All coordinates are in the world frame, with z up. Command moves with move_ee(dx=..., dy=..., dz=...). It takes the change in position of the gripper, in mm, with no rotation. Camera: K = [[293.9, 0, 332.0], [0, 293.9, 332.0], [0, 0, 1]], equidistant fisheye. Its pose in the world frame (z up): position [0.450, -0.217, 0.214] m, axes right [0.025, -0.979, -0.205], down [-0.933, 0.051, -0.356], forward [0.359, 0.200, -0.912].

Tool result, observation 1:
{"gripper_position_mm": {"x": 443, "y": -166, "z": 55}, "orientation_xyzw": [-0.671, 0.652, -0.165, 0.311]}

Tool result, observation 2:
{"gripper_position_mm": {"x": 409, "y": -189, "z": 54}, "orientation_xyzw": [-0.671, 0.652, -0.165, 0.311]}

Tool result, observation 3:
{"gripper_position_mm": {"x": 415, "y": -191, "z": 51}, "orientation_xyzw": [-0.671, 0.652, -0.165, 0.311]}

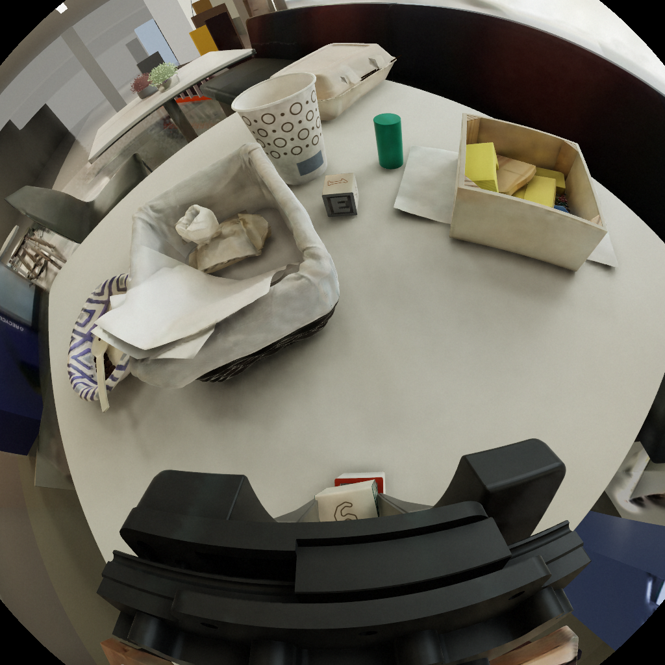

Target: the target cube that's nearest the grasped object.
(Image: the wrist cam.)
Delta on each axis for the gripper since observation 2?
{"x": 6, "y": -2, "z": -3}

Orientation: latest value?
[-0.671, 0.652, -0.165, 0.311]

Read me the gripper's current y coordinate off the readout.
-191 mm

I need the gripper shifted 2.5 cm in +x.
move_ee(dx=25, dy=0, dz=0)
